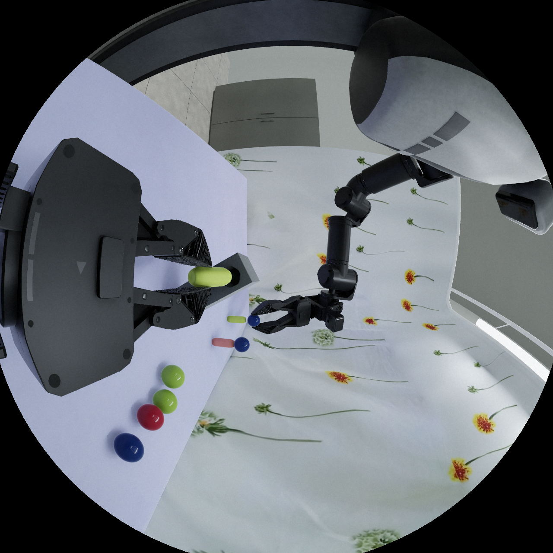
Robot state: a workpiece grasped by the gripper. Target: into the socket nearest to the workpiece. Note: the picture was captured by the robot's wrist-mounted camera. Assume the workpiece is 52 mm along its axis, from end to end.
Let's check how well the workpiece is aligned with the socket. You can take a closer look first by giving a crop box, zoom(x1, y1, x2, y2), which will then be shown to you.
zoom(170, 240, 270, 340)
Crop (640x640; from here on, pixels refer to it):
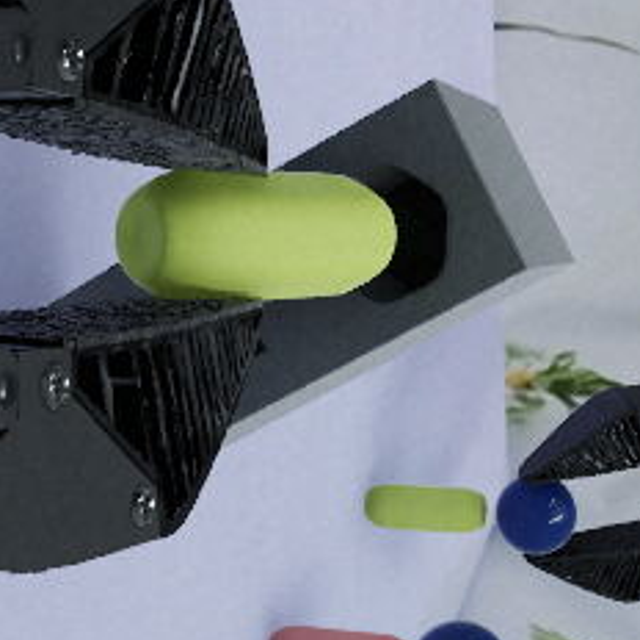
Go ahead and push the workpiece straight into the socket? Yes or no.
No. Swing the workpiece's tail end 23.3° nearer to the camera, pivoting on its leading end. Then guide it straight in.
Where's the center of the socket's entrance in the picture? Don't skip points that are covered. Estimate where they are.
(384, 233)
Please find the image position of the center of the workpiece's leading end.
(369, 234)
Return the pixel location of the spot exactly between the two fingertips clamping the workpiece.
(239, 237)
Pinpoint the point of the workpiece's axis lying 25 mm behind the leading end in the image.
(269, 235)
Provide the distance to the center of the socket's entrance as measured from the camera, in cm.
23.8 cm
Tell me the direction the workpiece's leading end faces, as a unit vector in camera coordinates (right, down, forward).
[0.46, 0.00, 0.89]
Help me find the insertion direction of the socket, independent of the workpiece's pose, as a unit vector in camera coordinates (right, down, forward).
[0.08, 0.00, 1.00]
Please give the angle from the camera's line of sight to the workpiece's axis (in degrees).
41.7°
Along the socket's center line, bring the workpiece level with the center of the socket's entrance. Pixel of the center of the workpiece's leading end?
(383, 234)
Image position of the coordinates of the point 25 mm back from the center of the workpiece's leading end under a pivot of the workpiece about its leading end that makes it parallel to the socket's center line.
(320, 234)
